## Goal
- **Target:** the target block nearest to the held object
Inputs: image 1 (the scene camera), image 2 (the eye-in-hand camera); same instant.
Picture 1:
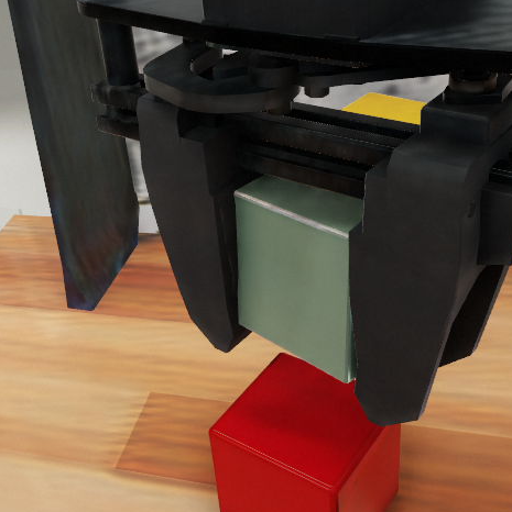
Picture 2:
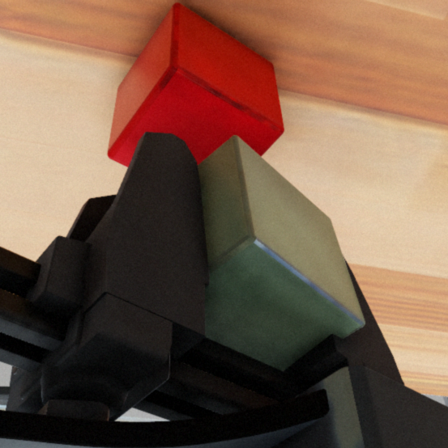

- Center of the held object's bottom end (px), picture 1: [336, 318]
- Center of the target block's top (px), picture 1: [304, 412]
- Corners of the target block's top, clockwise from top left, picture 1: [279, 348], [403, 395], [335, 491], [204, 429]
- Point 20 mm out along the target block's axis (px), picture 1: [300, 338]
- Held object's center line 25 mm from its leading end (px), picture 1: [338, 200]
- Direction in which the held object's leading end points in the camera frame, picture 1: [0.09, 0.89, 0.45]
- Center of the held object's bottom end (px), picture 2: [230, 221]
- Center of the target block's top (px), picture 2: [194, 145]
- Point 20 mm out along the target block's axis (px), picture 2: [194, 206]
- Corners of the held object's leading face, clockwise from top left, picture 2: [125, 223], [234, 131], [332, 218], [226, 293]
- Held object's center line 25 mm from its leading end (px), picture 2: [242, 315]
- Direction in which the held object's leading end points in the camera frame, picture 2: [-0.09, -0.65, 0.76]
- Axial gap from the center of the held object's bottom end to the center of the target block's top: 24.4 mm
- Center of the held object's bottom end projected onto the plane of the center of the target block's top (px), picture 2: [226, 145]
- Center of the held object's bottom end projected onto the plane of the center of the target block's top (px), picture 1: [339, 411]

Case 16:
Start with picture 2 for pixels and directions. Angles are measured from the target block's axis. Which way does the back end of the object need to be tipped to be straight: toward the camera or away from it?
The back end needs to be tipped away from the camera.

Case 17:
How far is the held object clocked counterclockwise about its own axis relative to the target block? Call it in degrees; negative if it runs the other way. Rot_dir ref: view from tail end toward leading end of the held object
-11.8

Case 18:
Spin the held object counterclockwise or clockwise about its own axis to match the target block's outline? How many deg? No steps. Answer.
Counterclockwise, 11.8°

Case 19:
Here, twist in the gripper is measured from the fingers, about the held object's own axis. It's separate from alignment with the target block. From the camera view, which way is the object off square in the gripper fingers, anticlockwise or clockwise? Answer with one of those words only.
clockwise

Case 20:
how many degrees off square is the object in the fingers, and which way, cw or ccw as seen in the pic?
8.1° cw

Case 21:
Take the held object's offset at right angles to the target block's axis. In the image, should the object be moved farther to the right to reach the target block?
No

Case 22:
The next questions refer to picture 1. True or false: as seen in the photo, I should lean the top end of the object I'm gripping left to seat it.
True

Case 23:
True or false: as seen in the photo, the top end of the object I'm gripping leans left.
False
